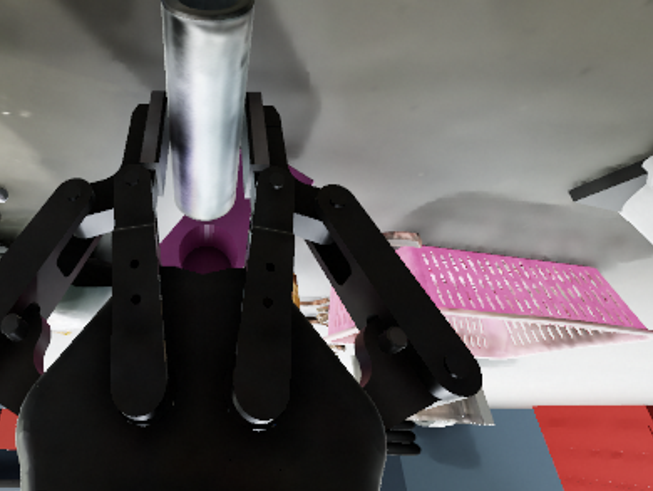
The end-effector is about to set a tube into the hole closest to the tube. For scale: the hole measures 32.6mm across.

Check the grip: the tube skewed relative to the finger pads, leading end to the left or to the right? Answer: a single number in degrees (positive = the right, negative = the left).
0
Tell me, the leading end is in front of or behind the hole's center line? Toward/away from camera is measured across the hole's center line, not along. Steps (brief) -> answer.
Leading end at [204, 195], hole at [208, 252]
Gap along the axis ≈ 42.7 mm
Pushed straight in, it lands at [203, 228]
Its miss has a component of 23.7 px away from the viewer
Scale that way ≈ 1.74 px/mm
Offset = 23.7 / 1.74 = 13.6 mm
Answer: behind
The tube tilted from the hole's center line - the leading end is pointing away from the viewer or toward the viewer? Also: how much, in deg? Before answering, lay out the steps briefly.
Leading end at [204, 195]
50 mm back along its center line: [205, 117]
If it were straight, that would be at [206, 138]
The difference has a component of 22.0 px away from the viewer
At about 2.05 px/mm, that's 22.0 / 2.05 = 10.7 mm
Its back end leans asin(10.7 / 50) = 12° that way, so its leading end points toward the viewer
Answer: toward, 12°
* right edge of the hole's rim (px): [237, 254]
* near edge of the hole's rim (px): [206, 283]
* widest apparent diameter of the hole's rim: 60 px
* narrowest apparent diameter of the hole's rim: 58 px
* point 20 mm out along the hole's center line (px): [209, 240]
